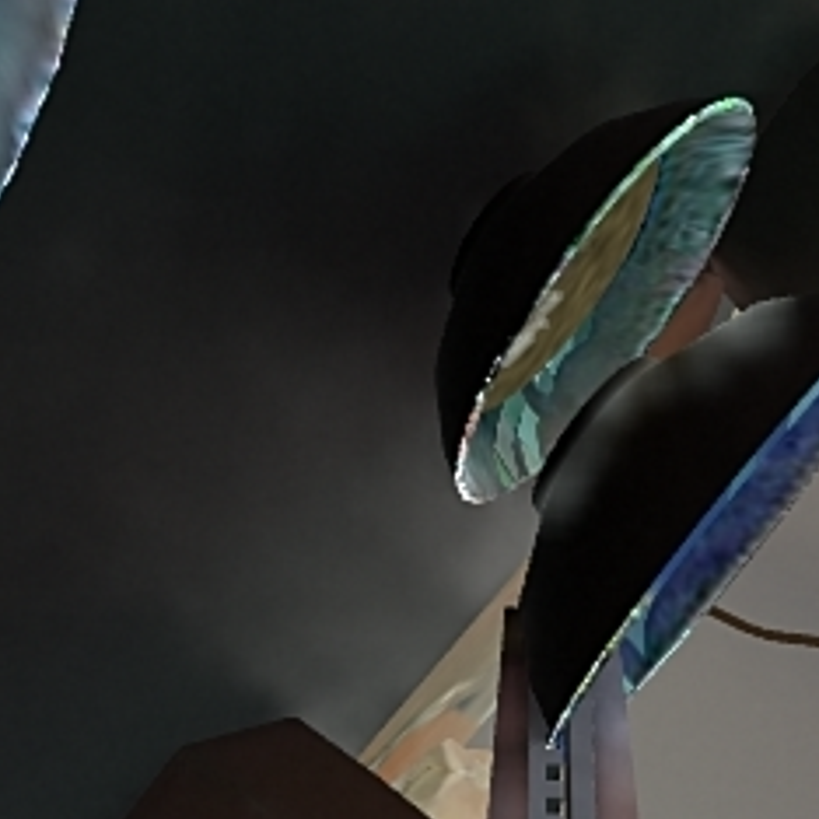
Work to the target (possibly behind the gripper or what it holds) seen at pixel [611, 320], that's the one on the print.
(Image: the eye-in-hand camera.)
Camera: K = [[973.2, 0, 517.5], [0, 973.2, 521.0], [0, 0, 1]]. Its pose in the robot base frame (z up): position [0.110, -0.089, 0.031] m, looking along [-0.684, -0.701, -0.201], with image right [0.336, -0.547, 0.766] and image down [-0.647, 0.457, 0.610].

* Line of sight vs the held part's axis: 75 degrees
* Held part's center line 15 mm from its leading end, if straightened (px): [672, 494]
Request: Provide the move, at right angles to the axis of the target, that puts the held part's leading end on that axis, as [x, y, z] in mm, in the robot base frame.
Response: [-3.3, -34.8, 0.0]
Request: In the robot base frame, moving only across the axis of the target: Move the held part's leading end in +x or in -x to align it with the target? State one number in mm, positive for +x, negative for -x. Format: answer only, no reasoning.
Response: -3.3
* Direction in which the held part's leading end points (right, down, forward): [-0.75, -0.61, 0.27]
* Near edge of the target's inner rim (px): [562, 269]
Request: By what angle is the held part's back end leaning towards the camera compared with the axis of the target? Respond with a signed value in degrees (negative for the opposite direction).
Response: 4
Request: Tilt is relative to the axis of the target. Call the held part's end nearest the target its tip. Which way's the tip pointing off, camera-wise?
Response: Away from the camera.
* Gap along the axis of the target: 16.3 mm
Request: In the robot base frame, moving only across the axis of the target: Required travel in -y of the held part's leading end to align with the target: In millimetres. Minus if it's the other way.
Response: 34.8
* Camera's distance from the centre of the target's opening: 18.4 cm
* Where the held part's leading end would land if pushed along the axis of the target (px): [512, 373]
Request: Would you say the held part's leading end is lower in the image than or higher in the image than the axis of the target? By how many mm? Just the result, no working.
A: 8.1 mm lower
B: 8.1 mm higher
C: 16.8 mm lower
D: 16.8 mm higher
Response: C
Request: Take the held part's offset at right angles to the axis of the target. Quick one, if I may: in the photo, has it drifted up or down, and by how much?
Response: Down, 16.8 mm
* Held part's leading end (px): [594, 434]
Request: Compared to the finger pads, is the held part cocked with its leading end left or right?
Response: Left
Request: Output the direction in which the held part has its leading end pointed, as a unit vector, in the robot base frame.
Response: [-0.04, -0.06, -1.00]
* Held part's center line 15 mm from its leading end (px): [671, 493]
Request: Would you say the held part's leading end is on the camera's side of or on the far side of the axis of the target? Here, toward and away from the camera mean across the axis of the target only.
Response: Camera's side
